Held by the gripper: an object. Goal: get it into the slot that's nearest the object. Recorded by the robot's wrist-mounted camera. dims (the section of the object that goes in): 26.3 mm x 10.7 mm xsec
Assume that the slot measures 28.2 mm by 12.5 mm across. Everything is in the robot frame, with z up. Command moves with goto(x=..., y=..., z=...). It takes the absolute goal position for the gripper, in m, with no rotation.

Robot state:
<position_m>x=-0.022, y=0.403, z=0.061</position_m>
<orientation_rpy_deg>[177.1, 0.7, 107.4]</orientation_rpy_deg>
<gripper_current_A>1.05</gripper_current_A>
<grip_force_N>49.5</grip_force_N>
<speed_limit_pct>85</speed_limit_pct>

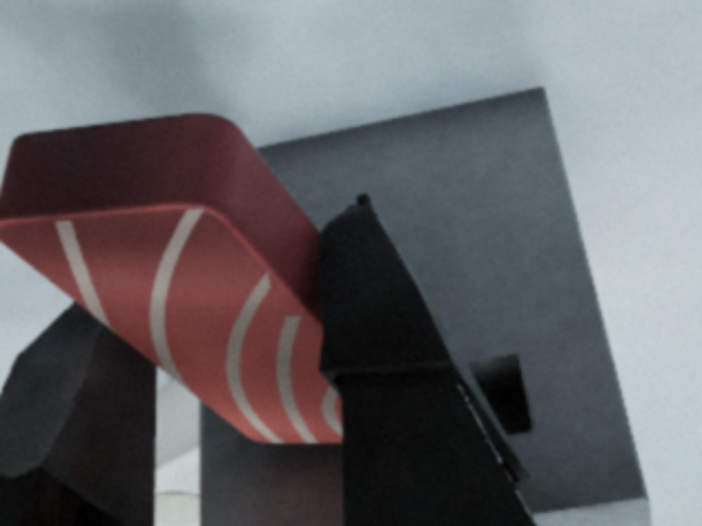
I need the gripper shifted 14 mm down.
goto(x=-0.022, y=0.403, z=0.047)

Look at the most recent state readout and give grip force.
49.5 N
